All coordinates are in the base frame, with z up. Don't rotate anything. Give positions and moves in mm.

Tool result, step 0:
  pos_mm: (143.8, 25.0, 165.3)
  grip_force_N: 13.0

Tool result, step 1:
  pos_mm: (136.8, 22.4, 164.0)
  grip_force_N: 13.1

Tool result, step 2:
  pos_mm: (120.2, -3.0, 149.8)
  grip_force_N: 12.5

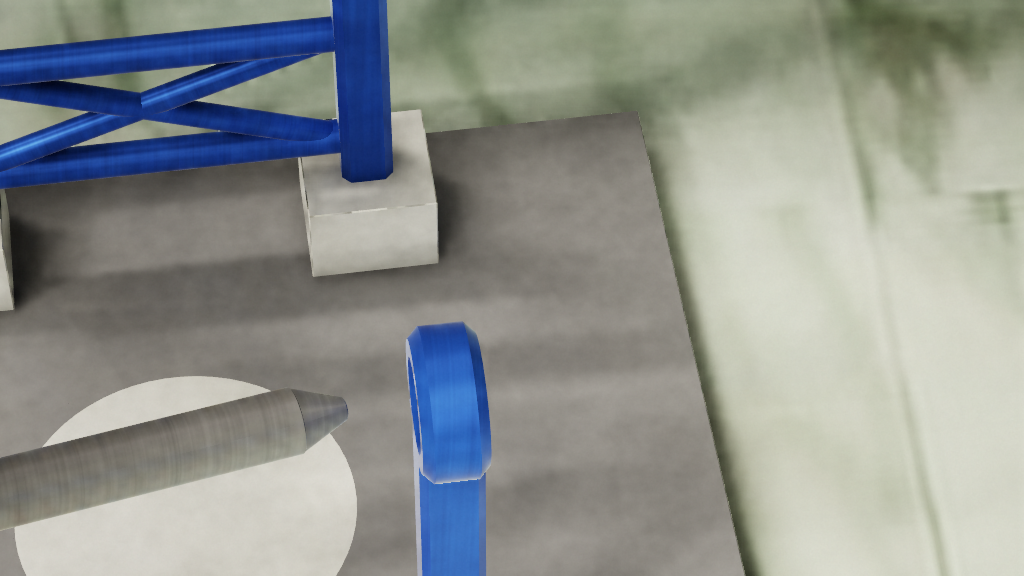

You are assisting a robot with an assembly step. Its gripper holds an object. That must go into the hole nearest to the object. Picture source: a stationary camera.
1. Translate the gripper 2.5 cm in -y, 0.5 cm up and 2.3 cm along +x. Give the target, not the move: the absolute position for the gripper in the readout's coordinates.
(143.2, -28.0, 154.8)
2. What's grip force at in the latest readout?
12.5 N
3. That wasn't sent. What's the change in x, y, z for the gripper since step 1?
(-16.6, -25.4, -14.2)
